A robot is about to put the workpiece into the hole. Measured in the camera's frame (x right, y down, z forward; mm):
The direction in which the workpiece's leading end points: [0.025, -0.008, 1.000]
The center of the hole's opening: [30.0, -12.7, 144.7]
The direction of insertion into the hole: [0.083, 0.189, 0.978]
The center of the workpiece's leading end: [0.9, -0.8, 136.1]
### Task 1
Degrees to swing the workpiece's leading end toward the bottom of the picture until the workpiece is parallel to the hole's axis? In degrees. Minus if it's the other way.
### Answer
11
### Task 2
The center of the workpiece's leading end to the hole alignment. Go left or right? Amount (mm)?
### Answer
right, 28.5 mm
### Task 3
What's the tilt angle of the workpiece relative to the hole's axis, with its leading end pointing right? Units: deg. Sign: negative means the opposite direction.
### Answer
-3
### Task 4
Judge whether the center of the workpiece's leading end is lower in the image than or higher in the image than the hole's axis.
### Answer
lower
